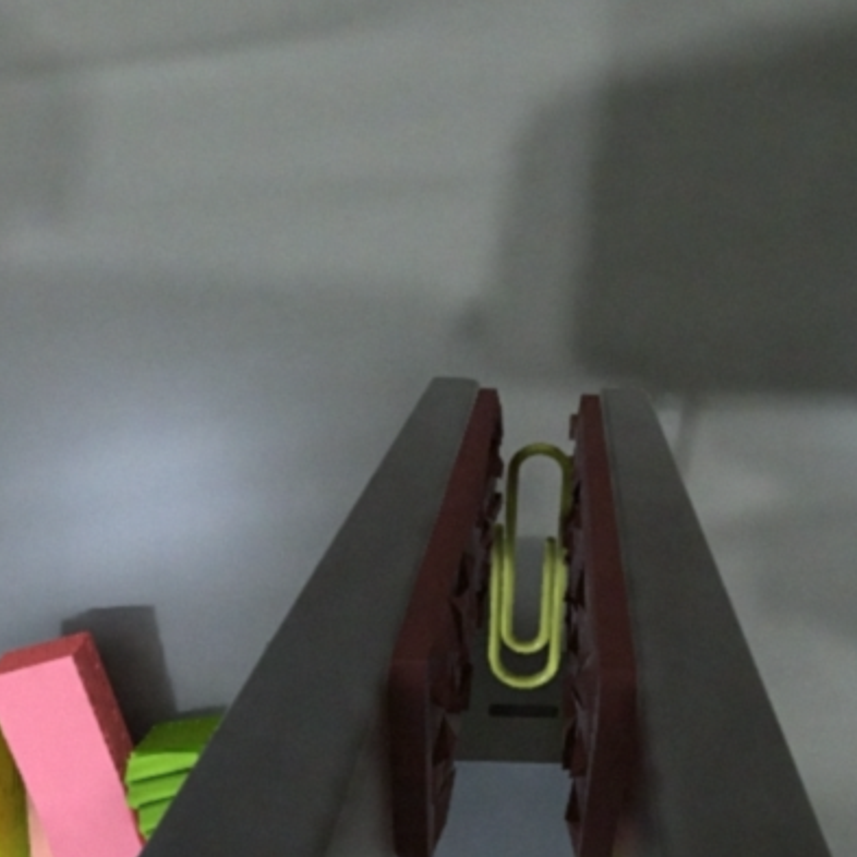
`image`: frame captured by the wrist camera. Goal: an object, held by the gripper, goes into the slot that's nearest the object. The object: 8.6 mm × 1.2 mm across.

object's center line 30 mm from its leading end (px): (535,468)
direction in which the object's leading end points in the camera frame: [-0.06, 0.94, 0.34]
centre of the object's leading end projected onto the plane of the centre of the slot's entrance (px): (520,722)
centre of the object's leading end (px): (522,686)
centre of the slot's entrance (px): (523,710)
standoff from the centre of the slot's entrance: 0.0064 m
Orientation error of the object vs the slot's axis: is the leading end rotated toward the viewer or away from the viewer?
toward
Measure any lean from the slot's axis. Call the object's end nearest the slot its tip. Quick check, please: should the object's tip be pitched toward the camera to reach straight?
No
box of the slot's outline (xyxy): [487, 703, 558, 718]
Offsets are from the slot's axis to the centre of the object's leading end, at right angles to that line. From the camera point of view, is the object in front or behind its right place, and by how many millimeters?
In front, 1.8 mm
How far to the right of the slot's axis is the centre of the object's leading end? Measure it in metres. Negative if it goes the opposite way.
-0.0003
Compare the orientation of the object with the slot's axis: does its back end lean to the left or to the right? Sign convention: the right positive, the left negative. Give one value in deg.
0
